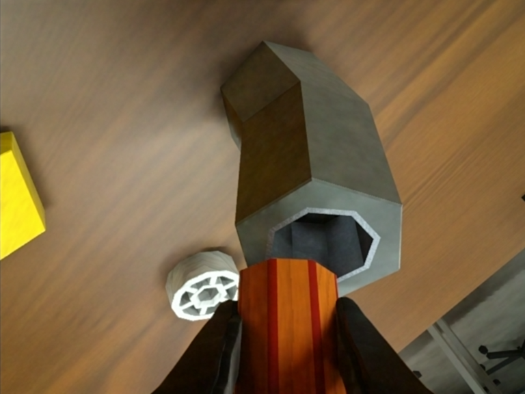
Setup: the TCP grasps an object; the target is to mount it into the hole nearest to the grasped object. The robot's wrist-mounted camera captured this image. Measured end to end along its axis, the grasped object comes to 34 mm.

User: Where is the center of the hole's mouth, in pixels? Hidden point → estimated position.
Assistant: [321, 249]

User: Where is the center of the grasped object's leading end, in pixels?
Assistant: [285, 280]

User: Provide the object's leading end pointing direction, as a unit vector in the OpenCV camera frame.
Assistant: [0.00, -0.80, 0.59]

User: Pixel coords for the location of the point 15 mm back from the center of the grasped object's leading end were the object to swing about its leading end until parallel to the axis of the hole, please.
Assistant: [287, 341]

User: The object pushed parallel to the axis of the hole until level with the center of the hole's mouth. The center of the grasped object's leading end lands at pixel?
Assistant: [284, 256]

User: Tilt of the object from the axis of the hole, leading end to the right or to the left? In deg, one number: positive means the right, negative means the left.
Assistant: 1

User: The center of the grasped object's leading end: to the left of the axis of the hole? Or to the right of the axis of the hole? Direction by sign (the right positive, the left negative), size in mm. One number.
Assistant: -8.5

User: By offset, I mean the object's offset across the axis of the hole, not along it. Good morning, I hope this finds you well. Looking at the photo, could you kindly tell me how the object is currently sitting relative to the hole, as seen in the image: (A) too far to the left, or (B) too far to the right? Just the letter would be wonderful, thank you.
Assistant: A

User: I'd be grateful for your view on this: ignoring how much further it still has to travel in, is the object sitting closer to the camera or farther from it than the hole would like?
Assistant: farther

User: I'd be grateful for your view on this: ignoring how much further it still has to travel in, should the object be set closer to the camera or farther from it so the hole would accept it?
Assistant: closer

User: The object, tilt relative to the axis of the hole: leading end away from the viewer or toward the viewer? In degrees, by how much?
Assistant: 13° toward

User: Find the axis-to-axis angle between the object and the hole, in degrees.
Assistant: 13
